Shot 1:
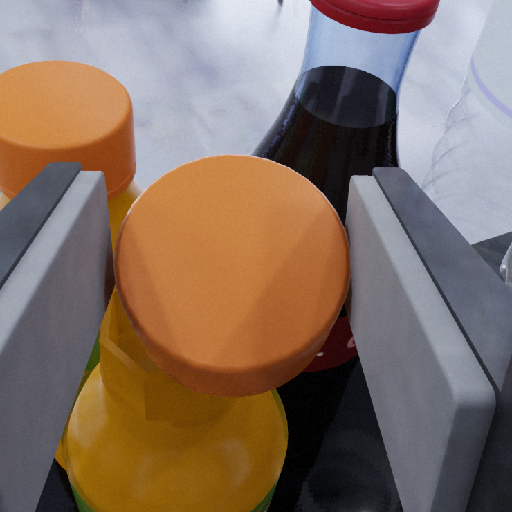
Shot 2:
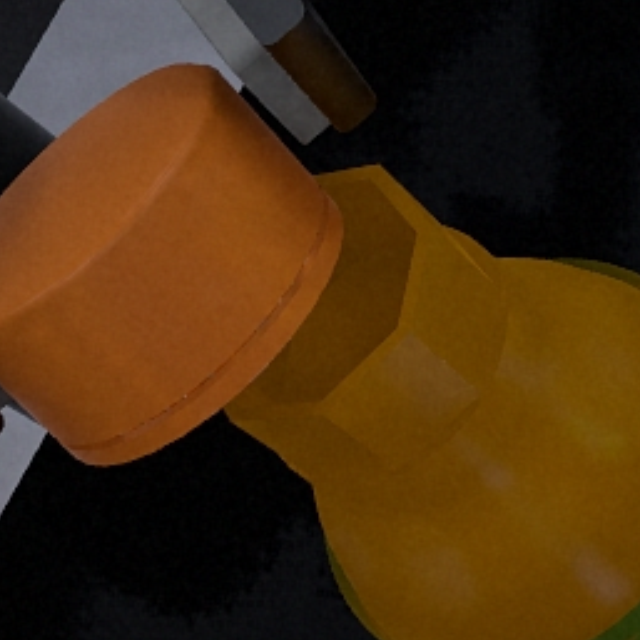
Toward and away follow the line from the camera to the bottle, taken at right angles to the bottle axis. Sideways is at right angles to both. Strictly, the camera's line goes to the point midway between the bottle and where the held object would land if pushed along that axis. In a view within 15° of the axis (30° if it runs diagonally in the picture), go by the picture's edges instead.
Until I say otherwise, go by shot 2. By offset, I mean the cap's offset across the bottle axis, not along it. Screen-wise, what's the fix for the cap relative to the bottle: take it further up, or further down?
Take it further up on the screen.
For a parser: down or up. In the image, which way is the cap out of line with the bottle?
down
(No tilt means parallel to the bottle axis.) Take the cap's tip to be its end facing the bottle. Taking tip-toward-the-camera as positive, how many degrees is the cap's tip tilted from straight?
19.2 degrees
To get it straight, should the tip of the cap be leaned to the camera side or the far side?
Lean it 19.2° to the far side.
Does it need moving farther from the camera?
No.
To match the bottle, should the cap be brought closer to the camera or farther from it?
Closer
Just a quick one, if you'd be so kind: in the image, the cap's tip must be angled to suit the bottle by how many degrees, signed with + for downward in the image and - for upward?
-8.7°
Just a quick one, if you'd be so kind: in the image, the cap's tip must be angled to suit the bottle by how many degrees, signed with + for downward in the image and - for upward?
-8.7°
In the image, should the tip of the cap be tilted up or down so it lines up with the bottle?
up
